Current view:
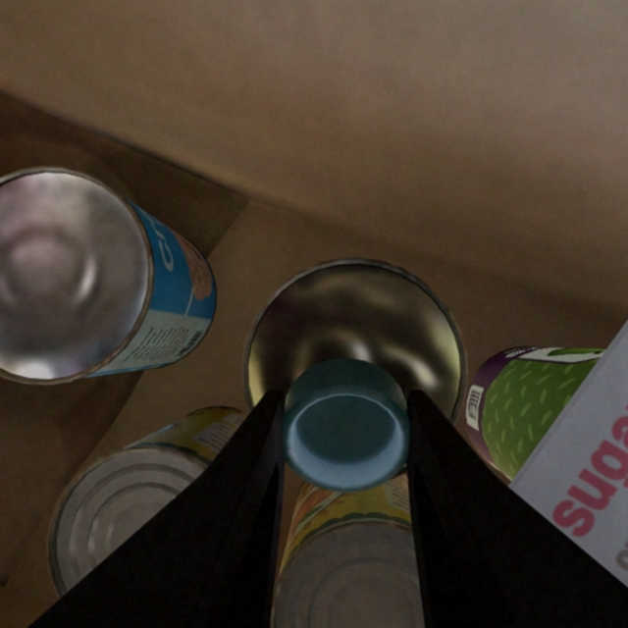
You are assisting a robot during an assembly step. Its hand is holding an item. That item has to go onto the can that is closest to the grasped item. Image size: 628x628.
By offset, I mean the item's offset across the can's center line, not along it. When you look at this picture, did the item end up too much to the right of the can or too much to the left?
left
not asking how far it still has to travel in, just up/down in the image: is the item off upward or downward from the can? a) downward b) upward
a
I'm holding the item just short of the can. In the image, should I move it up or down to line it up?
up
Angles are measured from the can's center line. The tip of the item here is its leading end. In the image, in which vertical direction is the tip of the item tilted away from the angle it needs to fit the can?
Up
